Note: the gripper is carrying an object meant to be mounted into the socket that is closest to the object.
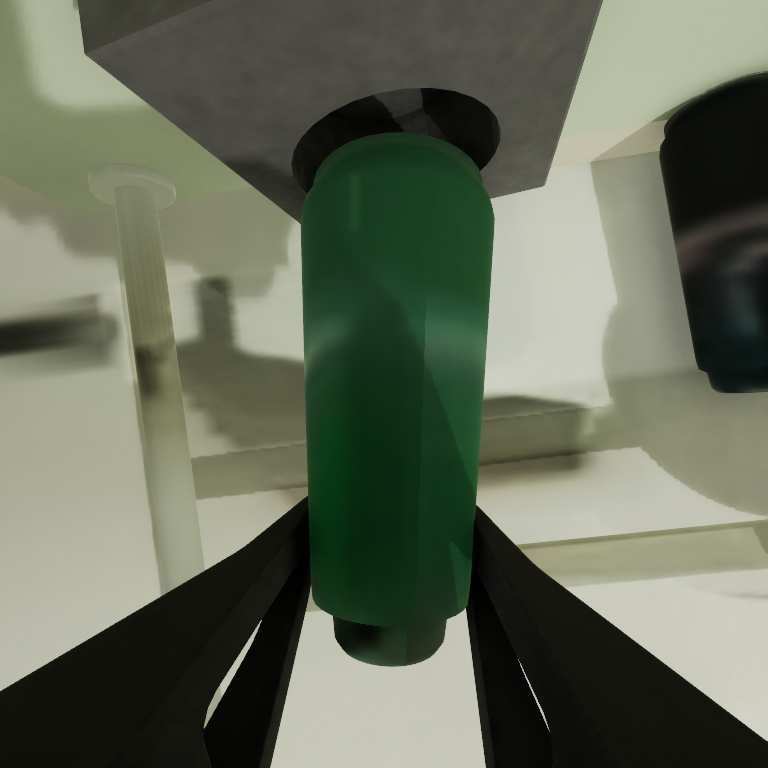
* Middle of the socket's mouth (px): [395, 163]
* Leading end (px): [397, 196]
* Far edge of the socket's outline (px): [400, 207]
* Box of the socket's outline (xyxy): [292, 88, 499, 209]
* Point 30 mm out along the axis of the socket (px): [409, 271]
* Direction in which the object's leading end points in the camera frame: [0.02, -0.99, 0.16]
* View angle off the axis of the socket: 62°
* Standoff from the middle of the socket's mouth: 5 mm
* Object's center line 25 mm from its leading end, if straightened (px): [408, 280]
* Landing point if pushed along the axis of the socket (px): [395, 177]
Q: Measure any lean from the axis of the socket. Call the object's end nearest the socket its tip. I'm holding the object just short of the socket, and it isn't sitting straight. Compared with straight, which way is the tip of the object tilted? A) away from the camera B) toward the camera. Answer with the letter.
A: A
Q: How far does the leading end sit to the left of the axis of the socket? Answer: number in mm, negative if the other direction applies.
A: 1
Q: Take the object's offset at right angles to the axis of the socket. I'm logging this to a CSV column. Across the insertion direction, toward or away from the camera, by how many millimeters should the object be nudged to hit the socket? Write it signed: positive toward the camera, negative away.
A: 8
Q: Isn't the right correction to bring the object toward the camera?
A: Yes
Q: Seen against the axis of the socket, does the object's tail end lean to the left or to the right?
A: Left
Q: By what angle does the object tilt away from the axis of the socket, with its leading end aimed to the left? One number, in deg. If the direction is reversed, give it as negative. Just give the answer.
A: -8
